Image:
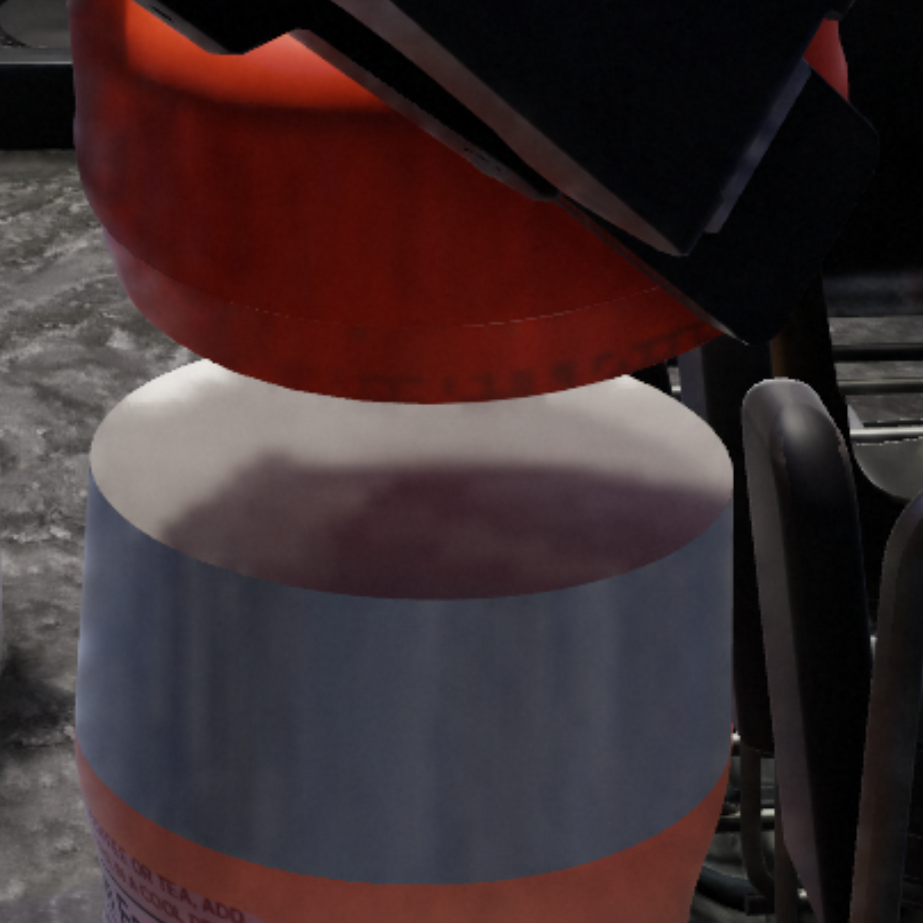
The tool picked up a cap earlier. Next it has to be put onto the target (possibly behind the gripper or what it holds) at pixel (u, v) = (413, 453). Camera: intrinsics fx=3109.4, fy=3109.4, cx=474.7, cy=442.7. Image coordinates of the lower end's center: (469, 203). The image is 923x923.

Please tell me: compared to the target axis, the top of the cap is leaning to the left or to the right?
left
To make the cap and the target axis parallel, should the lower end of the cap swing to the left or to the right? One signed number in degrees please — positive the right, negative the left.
-6
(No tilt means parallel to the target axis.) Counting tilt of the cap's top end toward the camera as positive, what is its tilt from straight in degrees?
11°
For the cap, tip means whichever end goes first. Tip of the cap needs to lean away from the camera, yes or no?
No
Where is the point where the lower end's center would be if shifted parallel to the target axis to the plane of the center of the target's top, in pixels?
(459, 455)
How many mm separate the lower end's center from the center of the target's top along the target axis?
27.6 mm
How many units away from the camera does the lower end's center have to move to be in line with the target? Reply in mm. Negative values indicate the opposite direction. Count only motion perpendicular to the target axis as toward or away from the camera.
0.1
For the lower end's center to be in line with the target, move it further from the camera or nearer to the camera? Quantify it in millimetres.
further, 0.1 mm
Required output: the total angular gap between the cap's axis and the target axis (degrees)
13°
